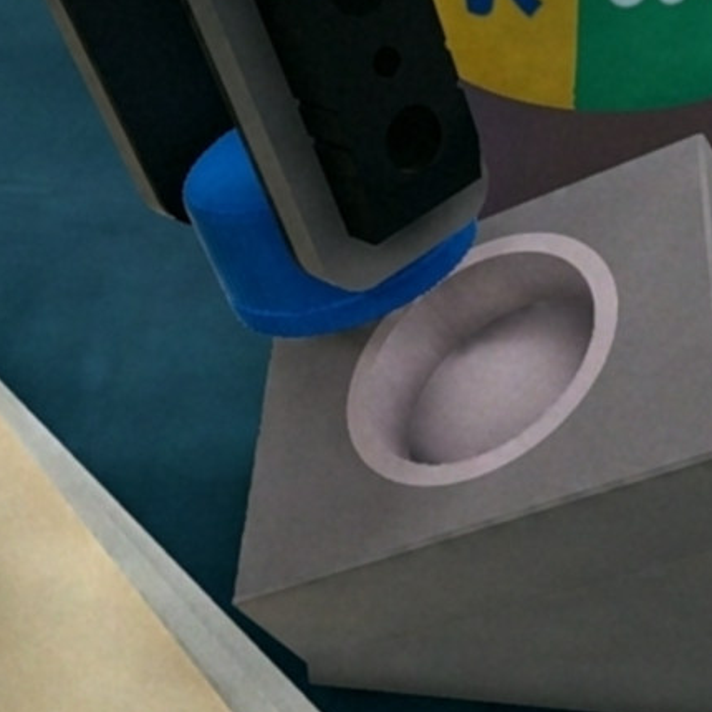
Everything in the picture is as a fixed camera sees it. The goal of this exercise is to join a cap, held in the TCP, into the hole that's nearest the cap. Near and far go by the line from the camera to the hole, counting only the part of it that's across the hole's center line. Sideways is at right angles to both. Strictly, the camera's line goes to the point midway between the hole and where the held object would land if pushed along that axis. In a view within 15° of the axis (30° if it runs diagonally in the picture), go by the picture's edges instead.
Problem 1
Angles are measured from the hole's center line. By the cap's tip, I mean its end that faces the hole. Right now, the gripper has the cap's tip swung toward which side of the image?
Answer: Left
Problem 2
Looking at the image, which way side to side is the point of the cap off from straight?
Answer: Left
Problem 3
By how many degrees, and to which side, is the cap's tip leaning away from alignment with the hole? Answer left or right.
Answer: 16 degrees, left
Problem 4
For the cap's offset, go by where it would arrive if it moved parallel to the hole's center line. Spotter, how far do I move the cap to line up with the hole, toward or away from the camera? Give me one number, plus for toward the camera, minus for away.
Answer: +10 mm
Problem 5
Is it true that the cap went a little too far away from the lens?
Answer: Yes
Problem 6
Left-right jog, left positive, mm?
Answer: -4 mm
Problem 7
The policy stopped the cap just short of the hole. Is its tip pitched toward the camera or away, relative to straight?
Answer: Its tip is pitched toward the camera.
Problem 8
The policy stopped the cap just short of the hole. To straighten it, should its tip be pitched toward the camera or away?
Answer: Its tip should be pitched away from the camera.
